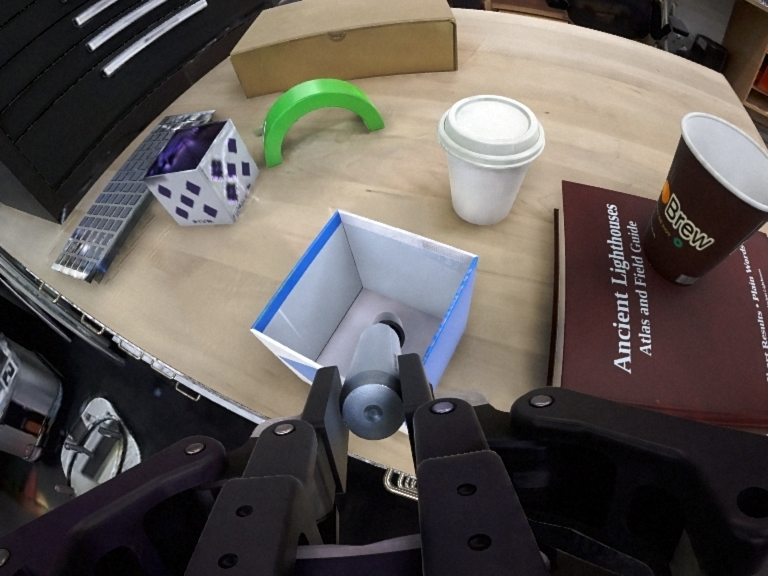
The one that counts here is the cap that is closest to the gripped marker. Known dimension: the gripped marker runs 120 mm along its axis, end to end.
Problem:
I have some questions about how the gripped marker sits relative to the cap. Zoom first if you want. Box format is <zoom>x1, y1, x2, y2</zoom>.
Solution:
<zoom>320, 290, 420, 390</zoom>
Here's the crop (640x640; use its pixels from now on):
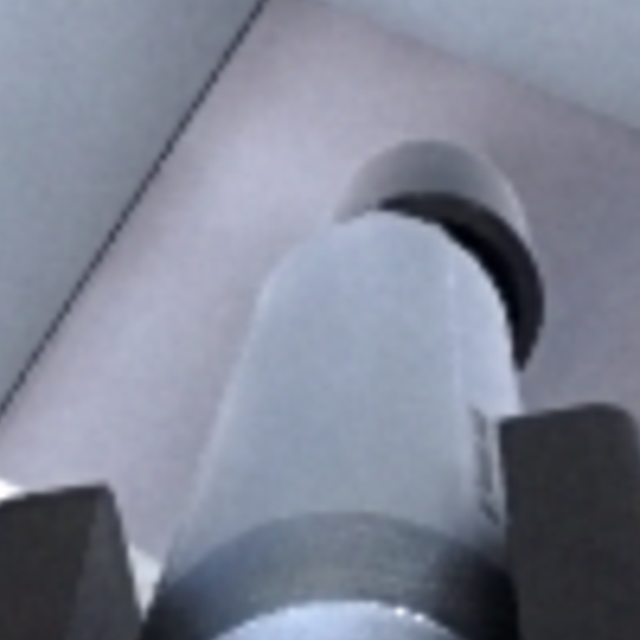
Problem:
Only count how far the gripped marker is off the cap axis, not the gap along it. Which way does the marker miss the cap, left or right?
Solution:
left
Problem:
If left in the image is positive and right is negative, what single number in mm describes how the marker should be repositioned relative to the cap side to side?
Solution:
-4 mm
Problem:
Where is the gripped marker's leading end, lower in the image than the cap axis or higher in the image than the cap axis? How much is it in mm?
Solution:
3 mm higher
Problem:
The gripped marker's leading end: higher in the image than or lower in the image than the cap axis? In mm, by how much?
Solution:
3 mm higher
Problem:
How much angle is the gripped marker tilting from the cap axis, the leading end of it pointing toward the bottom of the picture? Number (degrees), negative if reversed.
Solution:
3
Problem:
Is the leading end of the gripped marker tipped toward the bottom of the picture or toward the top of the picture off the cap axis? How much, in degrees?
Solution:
3° down
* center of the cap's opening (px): (428, 308)
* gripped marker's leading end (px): (386, 295)
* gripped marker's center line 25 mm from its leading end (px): (380, 354)
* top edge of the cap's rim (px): (428, 216)
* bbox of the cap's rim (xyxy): [334, 216, 519, 396]
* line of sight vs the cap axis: 15°
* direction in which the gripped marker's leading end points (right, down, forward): [0.01, -0.06, 1.00]
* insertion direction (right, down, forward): [0.00, -0.12, 0.99]
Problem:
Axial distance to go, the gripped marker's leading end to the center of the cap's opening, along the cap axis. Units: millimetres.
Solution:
Can't tell exactly when looking along the axis: roughly 3 to 27 mm. A look from the side would settle it.
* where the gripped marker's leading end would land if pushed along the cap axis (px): (387, 275)
